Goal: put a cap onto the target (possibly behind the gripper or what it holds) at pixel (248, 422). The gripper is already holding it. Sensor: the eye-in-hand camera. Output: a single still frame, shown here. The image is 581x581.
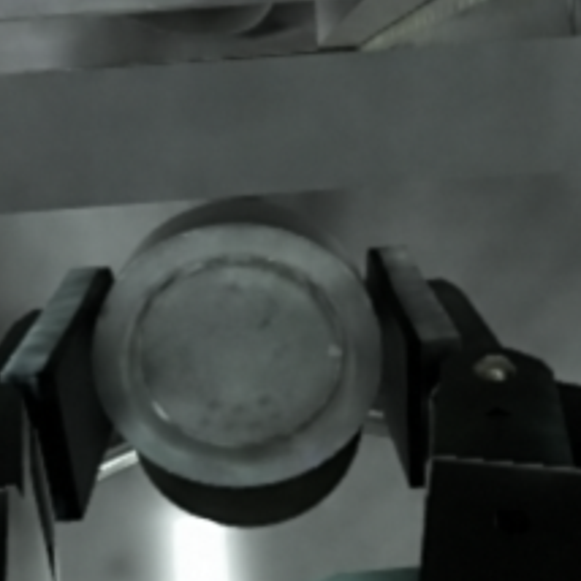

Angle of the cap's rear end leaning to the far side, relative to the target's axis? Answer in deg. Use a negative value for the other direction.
+8
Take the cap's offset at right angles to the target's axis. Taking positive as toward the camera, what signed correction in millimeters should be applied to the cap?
-20.4 mm
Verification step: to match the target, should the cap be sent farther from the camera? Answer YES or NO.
YES
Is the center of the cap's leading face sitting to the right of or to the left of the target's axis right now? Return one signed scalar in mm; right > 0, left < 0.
-1.1
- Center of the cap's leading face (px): [241, 326]
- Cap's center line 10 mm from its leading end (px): [240, 355]
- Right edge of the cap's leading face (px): [370, 326]
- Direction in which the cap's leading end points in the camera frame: [-0.05, -0.32, 0.95]
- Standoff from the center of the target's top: 9.9 mm
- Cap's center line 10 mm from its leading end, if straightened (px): [241, 346]
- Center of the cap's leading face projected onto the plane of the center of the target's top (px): [241, 309]
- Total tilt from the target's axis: 8°
